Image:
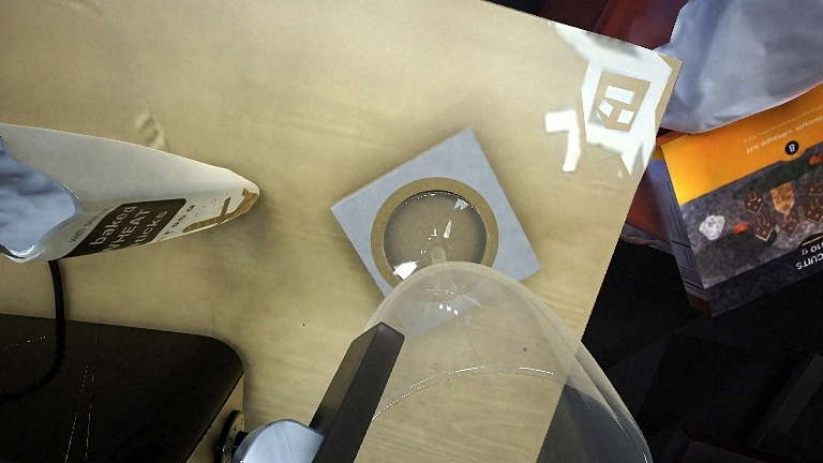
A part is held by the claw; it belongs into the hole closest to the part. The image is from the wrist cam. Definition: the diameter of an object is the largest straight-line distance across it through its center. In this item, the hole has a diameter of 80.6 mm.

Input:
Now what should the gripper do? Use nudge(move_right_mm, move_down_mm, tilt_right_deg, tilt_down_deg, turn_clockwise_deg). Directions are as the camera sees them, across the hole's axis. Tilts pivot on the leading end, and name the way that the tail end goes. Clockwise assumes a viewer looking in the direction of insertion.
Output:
nudge(0.9, 1.0, 2, -3, 0)
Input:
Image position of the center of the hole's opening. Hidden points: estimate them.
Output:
(435, 241)
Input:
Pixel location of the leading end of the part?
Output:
(435, 245)
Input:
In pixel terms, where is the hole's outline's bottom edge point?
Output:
(434, 290)
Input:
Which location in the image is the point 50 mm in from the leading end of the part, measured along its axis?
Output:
(441, 269)
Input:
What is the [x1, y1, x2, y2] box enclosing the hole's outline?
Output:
[383, 190, 486, 290]
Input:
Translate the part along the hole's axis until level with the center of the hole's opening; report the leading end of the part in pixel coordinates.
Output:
(434, 240)
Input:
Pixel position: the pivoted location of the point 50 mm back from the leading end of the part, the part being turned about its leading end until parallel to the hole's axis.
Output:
(444, 265)
